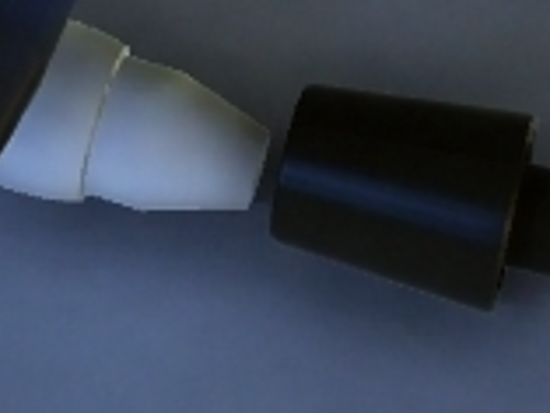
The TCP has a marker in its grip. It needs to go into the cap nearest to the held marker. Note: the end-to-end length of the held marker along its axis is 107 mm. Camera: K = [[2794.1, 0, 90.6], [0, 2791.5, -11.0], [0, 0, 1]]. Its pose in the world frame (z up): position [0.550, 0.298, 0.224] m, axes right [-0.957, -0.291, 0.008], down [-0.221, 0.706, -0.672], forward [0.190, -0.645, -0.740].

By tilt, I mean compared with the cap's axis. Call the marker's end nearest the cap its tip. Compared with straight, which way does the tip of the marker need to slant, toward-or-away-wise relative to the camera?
Toward the camera
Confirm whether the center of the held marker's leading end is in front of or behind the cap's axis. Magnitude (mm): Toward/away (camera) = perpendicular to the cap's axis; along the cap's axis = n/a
Hard to tell from this view: probably between 3.0 mm in front and 10.0 mm behind. I'd look again from closer, or from another side.
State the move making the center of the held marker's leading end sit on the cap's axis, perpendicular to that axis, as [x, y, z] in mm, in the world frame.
[0.0, 0.0, 2.4]
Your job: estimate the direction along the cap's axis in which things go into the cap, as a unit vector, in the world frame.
[-1.00, 0.00, 0.01]
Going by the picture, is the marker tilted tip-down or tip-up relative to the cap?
tip-down
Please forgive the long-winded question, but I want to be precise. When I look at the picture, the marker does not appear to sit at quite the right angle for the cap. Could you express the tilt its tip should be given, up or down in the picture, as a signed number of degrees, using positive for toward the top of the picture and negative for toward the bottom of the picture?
+3°
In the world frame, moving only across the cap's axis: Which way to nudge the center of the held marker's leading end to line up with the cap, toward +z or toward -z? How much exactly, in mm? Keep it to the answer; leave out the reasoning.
+z, 2.4 mm
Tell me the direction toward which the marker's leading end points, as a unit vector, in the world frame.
[-1.00, 0.01, -0.07]
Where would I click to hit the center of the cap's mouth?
[290, 161]
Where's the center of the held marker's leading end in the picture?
[259, 170]
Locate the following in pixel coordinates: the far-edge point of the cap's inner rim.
[298, 163]
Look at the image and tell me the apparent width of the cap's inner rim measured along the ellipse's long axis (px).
149 px
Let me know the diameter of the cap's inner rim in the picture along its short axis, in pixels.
17 px
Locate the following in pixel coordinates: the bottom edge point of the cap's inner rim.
[273, 234]
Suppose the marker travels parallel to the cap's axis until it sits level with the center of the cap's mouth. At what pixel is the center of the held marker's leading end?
[289, 177]
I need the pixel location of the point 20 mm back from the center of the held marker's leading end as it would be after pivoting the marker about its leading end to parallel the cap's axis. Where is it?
[66, 124]
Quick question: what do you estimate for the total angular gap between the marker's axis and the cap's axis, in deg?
5 degrees
